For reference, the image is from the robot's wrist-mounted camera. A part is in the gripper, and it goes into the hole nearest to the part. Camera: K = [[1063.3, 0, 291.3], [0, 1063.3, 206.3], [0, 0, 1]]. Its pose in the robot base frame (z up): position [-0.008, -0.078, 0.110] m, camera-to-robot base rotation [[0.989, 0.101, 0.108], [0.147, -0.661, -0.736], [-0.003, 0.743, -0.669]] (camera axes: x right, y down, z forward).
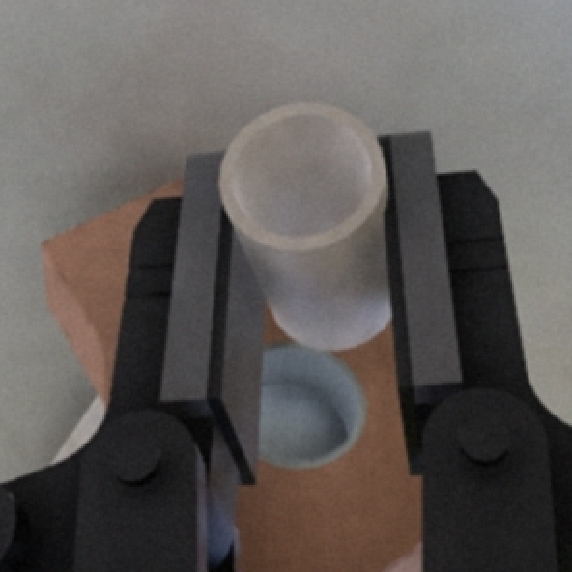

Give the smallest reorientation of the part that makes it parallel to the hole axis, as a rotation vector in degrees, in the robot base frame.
[-15, -1, -14]

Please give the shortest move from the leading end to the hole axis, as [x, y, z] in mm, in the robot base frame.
[-2.7, -0.1, 3.5]

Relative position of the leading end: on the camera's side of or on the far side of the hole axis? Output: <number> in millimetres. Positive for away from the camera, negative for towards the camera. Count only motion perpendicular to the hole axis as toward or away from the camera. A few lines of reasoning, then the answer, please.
Leading end at [333, 286], hole at [294, 402]
Gap along the axis ≈ 25.7 mm
Pushed straight in, it lands at [311, 384]
Its miss has a component of 21.3 px away from the camera
Scale that way ≈ 5.36 px/mm
Offset = 21.3 / 5.36 = 4.0 mm
Answer: +4.0

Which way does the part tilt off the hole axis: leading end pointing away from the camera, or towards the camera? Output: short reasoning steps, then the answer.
Leading end at [333, 286]
30 mm back along its center line: [306, 190]
If it were straight, that would be at [368, 136]
The difference has a component of 53.6 px towards the camera
At about 5.91 px/mm, that's 53.6 / 5.91 = 9.1 mm
Its rear end leans asin(9.1 / 30) = 18° that way, so its leading end points away from the camera
Answer: away

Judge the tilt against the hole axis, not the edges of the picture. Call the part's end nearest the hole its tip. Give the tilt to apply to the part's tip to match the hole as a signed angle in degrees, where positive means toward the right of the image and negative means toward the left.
-11°

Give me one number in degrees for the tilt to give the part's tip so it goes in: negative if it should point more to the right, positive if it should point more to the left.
+11°

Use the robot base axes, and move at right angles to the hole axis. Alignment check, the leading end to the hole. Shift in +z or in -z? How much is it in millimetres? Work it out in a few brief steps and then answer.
Move right ≈ -2.0 mm, along [0.98, 0.04, 0.19]
Move away from the camera ≈ -4.0 mm, along [0.19, 0.01, -0.98]
z: -2.0 × 0.19 + -4.0 × -0.98 = 3.5 mm
Answer: 3.5 mm +z

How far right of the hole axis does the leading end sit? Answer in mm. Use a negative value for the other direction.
+2.0

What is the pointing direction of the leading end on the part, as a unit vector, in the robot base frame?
[0.28, -0.92, -0.26]

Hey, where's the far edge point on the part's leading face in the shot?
[342, 226]

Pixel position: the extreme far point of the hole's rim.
[306, 349]

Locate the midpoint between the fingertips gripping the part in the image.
[319, 227]

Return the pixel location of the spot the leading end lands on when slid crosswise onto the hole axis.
[314, 305]
